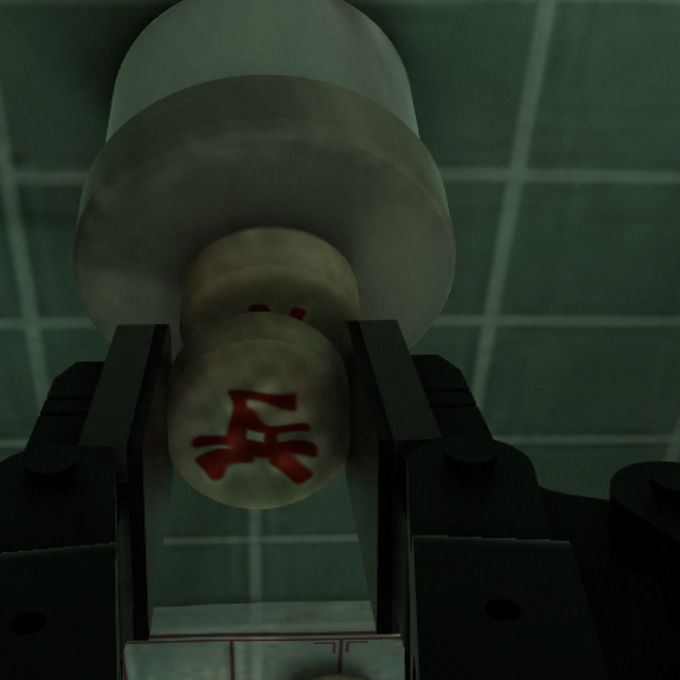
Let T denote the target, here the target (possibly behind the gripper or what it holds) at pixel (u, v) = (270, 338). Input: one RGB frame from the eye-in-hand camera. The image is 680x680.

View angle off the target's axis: 48.2°
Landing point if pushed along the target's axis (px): [257, 360]

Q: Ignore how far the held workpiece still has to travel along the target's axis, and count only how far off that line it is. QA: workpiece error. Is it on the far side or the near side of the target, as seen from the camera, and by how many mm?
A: Far side, 4.5 mm
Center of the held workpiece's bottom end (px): [258, 389]
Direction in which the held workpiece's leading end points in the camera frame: [-0.03, -0.31, 0.95]

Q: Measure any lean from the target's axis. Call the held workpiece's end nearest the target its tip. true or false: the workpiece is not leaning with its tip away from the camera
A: false

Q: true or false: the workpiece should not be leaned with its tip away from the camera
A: true
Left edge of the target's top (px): [179, 339]
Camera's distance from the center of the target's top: 16.1 cm

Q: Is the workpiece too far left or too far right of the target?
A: left

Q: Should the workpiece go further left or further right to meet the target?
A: right
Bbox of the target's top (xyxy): [179, 274, 358, 396]
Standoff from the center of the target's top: 5.2 mm
